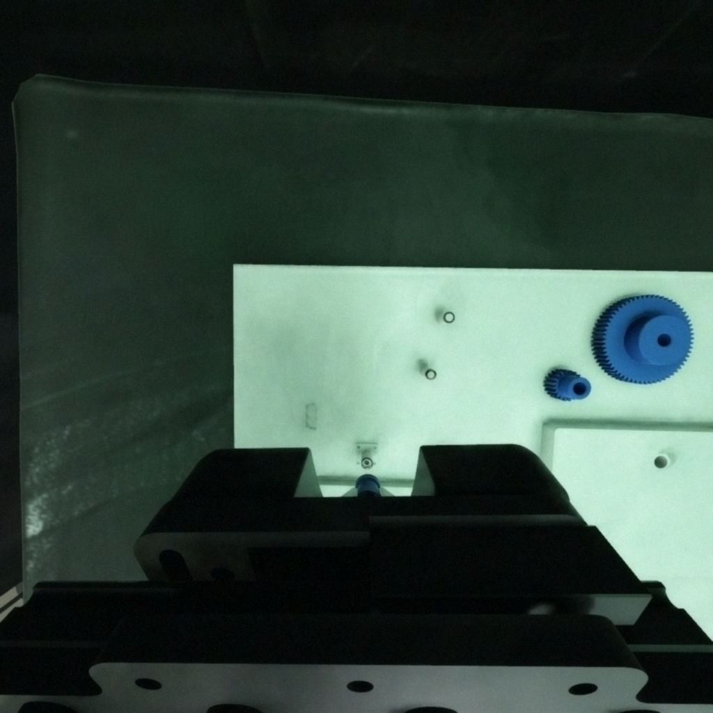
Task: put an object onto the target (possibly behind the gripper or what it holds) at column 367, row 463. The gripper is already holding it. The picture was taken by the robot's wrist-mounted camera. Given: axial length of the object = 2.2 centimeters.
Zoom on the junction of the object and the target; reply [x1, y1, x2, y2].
[320, 420, 420, 520]
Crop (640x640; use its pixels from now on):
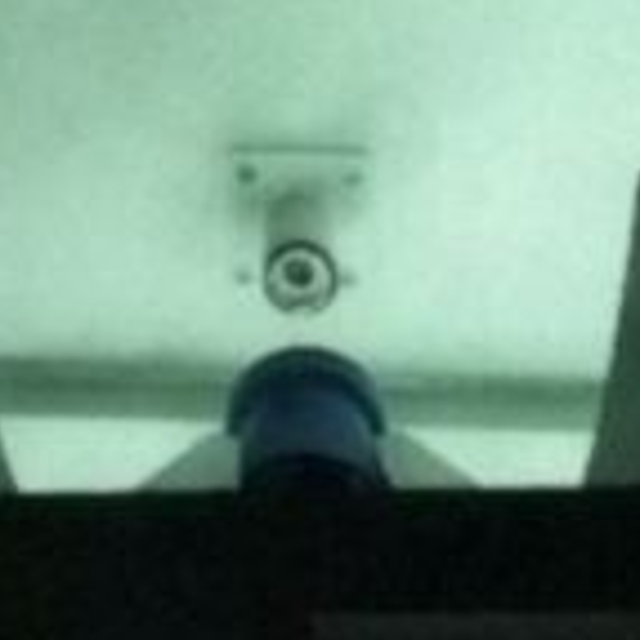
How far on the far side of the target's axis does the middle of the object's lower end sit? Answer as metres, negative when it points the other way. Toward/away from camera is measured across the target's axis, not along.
-0.0040
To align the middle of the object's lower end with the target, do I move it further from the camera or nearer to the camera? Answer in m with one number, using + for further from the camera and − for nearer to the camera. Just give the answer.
0.0040
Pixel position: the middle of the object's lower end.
(305, 416)
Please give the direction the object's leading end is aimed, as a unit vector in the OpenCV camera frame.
[0.03, -0.15, 0.99]
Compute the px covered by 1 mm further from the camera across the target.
8.9
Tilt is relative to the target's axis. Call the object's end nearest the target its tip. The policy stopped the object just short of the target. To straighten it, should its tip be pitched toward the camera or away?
Its tip should be pitched away from the camera.
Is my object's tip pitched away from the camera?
No.
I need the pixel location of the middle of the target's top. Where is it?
(300, 280)
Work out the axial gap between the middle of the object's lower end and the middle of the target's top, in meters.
0.0356 m
